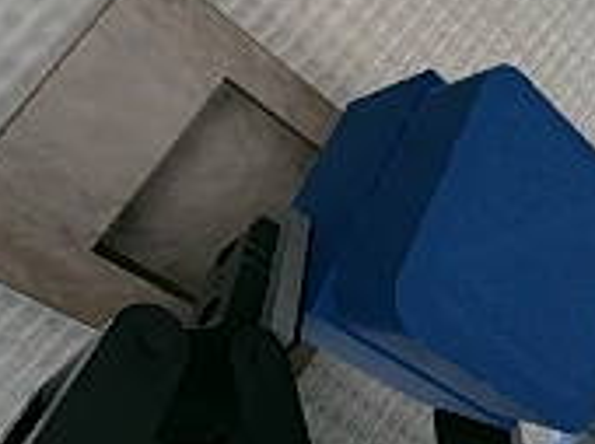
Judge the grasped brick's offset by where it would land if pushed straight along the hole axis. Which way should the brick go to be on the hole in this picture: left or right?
left
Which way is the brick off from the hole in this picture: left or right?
right
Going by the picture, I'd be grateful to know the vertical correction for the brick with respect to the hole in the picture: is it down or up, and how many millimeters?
Up, 5.9 mm
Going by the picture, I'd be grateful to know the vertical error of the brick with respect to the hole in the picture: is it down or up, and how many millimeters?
Down, 5.9 mm
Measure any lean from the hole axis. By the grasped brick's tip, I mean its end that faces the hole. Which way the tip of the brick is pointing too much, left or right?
It points too much to the left.
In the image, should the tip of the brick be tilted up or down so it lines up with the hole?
up
